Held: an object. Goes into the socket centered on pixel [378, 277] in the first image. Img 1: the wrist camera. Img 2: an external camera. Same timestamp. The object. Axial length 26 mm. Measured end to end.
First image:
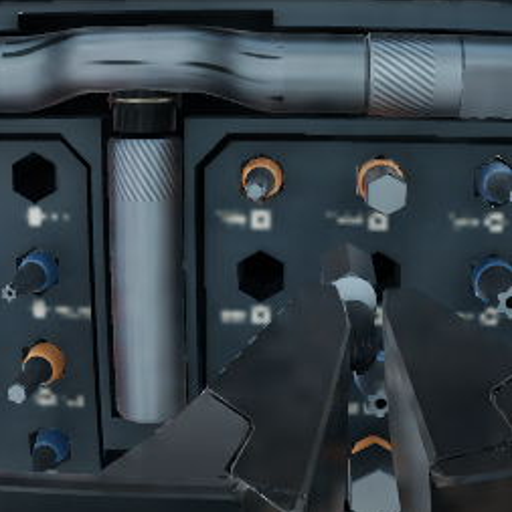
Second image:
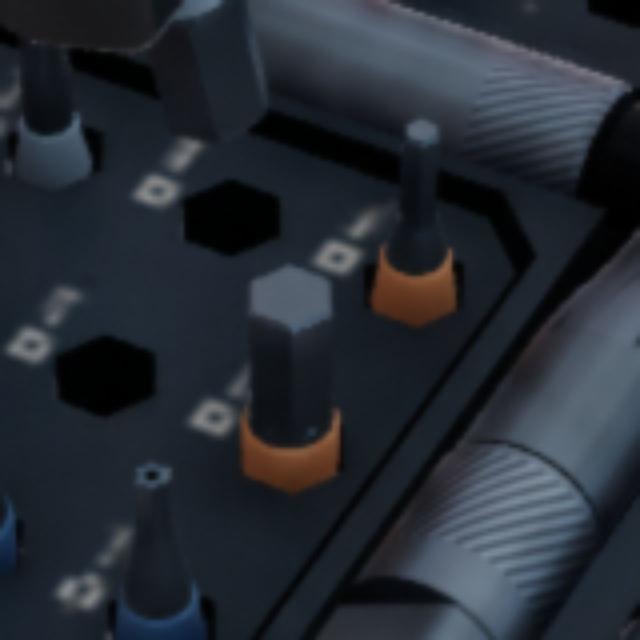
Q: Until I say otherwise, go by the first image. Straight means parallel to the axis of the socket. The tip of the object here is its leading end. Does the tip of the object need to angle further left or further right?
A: Further right

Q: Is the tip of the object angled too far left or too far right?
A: Too far left

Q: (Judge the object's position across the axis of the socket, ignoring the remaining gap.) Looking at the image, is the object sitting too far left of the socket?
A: Yes

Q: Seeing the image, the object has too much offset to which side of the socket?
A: The left

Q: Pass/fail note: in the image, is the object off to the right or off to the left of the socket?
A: Off to the left

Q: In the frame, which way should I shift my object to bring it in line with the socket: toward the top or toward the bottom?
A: bottom

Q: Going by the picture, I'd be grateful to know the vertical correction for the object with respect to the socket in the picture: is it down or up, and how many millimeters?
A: Down, 6.6 mm

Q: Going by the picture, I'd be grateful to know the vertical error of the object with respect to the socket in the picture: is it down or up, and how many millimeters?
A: Up, 6.6 mm

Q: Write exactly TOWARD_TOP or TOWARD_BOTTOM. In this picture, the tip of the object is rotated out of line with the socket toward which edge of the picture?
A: TOWARD_TOP

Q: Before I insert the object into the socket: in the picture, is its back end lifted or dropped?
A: Dropped
